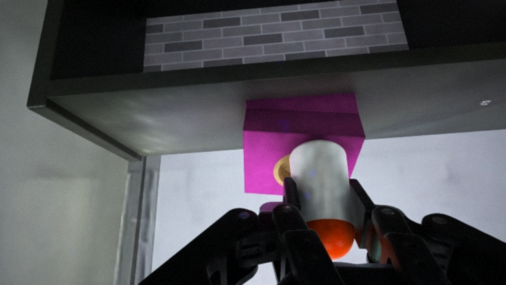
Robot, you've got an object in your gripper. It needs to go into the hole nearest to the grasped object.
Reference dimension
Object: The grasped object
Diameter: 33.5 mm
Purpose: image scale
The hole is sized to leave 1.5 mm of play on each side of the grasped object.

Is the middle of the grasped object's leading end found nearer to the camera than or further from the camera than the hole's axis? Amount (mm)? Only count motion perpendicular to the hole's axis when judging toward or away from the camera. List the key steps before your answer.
Leading end at (316, 154), hole at (304, 172)
Gap along the axis ≈ 6.6 mm
Pushed straight in, it lands at (315, 146)
Its miss has a component of 25.2 px nearer to the camera
Scale that way ≈ 1.03 px/mm
Offset = 25.2 / 1.03 = 24.5 mm
Final answer: 24.5 mm nearer

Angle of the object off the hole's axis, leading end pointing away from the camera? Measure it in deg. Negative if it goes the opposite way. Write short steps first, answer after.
If it were straight, the object would be seen about 47° from end-on
It's seen about 56° from end-on
Its rear end leans 56 - 47 = 9° further from the camera, so its leading end points nearer to the camera
Final answer: -9

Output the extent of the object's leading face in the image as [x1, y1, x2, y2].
[290, 138, 344, 168]

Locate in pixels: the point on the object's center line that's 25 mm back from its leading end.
(320, 191)

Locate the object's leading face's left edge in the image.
(290, 156)
